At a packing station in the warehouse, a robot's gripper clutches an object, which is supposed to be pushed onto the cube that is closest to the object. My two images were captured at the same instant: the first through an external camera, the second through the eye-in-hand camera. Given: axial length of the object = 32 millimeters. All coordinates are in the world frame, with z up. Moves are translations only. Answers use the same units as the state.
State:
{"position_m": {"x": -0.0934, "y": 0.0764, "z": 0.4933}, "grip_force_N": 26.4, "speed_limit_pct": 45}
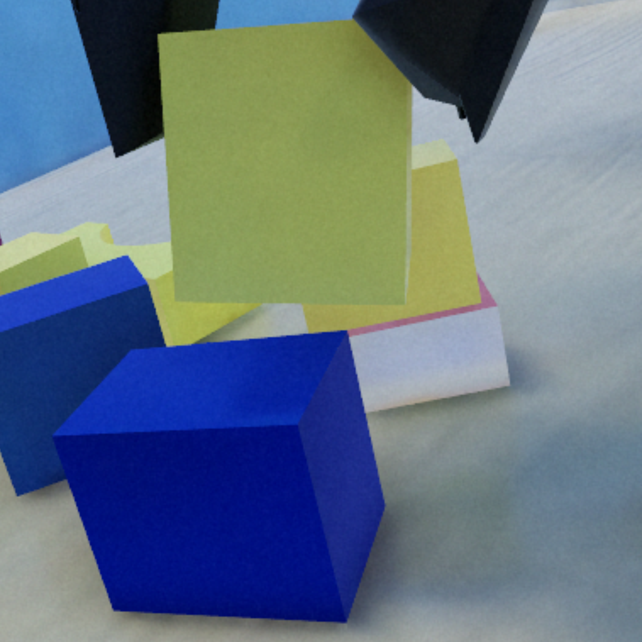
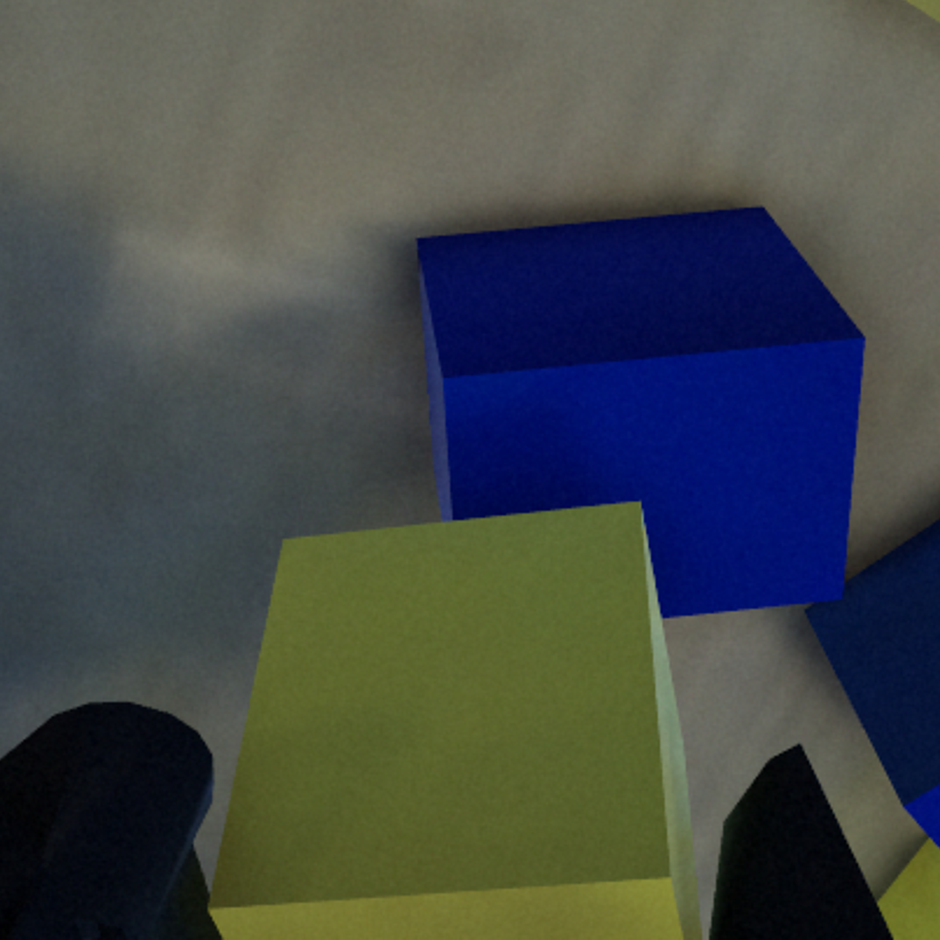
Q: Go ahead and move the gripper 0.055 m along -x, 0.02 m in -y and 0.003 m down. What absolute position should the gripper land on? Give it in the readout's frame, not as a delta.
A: {"x": -0.1484, "y": 0.0564, "z": 0.4903}

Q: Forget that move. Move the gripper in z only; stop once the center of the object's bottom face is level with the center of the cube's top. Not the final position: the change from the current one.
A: {"x": 0.0000, "y": 0.0000, "z": -0.0120}
